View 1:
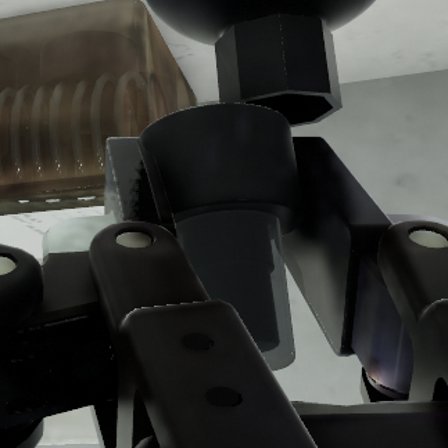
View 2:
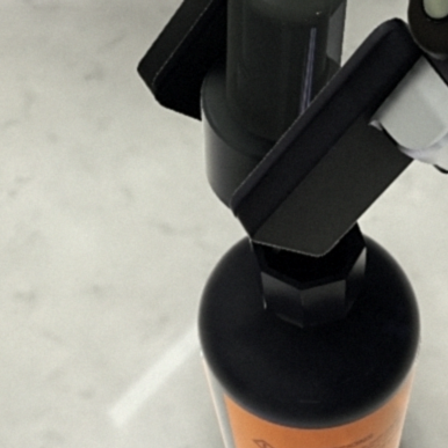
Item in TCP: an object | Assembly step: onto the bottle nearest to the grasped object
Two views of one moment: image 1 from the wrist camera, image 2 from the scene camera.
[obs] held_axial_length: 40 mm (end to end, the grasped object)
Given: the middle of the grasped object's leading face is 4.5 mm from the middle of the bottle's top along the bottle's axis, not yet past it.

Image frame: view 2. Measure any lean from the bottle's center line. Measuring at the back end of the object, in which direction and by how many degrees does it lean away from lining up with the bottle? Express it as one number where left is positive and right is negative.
-5.4°
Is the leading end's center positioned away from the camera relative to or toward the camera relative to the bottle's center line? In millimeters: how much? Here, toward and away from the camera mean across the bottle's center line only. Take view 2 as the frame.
11.8 mm away
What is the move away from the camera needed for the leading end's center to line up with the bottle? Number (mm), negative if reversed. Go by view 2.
-11.8
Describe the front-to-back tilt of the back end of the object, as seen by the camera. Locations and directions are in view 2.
Leaning away from the camera
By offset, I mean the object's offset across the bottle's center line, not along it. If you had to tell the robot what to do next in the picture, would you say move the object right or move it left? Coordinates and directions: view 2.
I'd say move it right.
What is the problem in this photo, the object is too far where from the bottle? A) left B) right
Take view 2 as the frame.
A
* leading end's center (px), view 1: x=212, y=134
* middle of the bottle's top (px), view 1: x=280, y=111
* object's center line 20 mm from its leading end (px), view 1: x=226, y=244
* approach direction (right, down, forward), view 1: [-0.02, -0.95, 0.32]
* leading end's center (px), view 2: x=277, y=169
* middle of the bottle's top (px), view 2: x=307, y=238
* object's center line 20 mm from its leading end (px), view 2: x=282, y=84
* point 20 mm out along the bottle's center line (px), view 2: x=304, y=167
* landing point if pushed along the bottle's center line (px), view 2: x=279, y=184
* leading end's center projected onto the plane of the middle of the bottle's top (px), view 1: x=210, y=109
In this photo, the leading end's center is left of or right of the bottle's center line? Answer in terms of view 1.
left
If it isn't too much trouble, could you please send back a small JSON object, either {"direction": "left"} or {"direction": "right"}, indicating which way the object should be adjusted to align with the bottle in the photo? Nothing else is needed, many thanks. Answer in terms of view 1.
{"direction": "right"}
